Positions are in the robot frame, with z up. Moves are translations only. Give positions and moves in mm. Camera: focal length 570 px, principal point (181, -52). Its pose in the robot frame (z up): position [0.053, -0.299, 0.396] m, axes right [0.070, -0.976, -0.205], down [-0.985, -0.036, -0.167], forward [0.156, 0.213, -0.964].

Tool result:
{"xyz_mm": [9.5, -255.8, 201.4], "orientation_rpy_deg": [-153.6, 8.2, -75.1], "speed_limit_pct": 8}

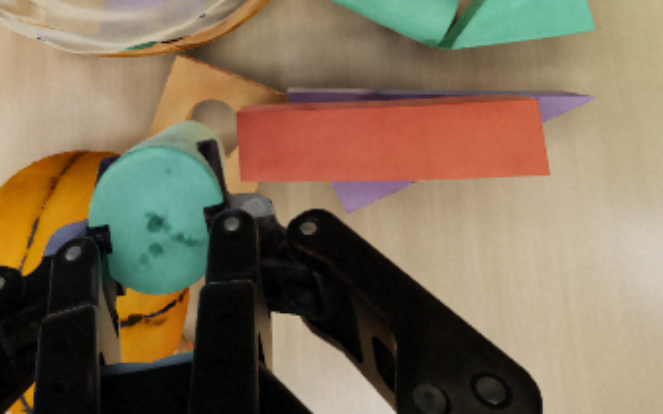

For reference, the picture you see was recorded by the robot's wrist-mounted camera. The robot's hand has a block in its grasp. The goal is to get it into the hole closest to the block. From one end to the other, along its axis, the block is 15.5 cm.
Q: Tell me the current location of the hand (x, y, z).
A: [9.5, -255.8, 201.4]

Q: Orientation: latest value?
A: [-153.6, 8.2, -75.1]

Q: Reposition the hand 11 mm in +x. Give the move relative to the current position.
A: [11.0, 0.0, 0.0]
